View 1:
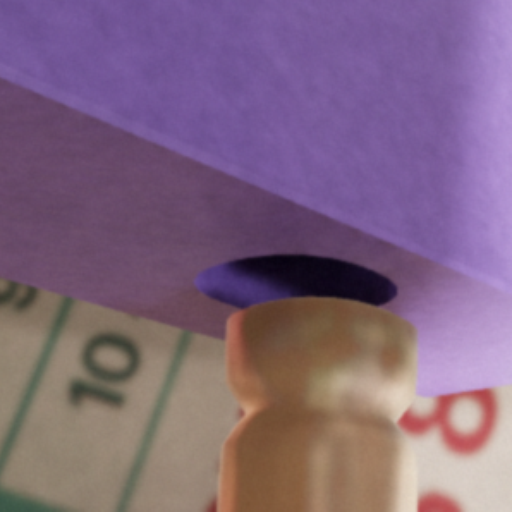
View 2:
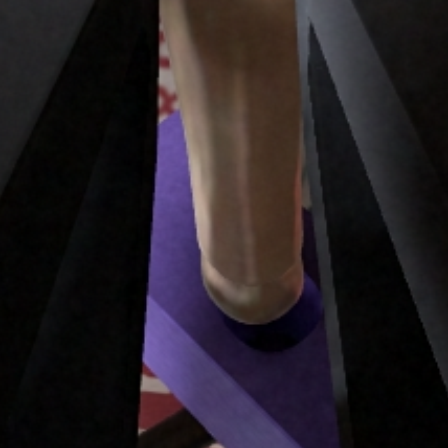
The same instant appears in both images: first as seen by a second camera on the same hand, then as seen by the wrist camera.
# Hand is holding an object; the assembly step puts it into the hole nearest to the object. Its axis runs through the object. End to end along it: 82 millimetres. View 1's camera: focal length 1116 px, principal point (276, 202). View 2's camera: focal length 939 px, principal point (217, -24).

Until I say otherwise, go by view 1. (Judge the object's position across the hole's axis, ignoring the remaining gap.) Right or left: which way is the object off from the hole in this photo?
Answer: It's off to the right.
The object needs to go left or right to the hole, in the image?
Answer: Left
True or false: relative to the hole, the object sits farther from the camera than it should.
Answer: True
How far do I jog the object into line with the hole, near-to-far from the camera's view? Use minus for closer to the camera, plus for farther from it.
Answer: -3 mm
